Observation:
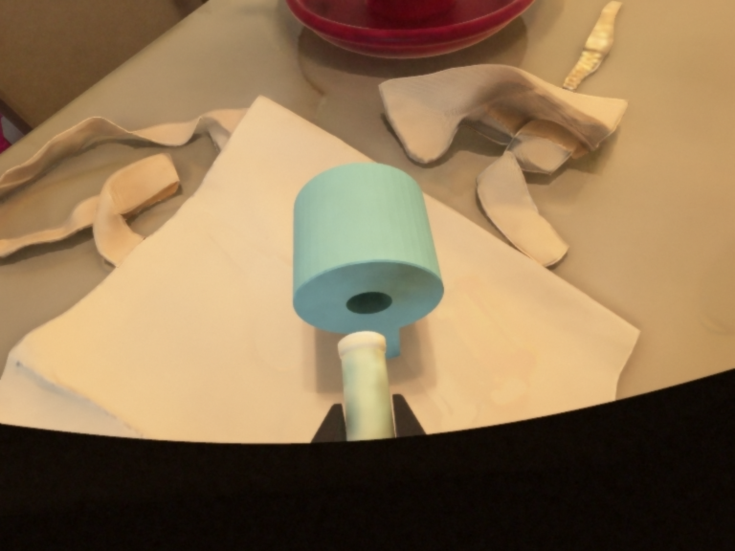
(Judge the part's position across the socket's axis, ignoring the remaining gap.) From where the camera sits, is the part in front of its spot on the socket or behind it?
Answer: in front
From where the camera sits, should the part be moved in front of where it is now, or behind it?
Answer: behind
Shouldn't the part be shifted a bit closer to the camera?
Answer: No
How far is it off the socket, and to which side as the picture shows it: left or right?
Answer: 4.5 mm to the left
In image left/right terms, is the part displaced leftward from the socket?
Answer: Yes
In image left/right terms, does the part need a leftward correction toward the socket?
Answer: No
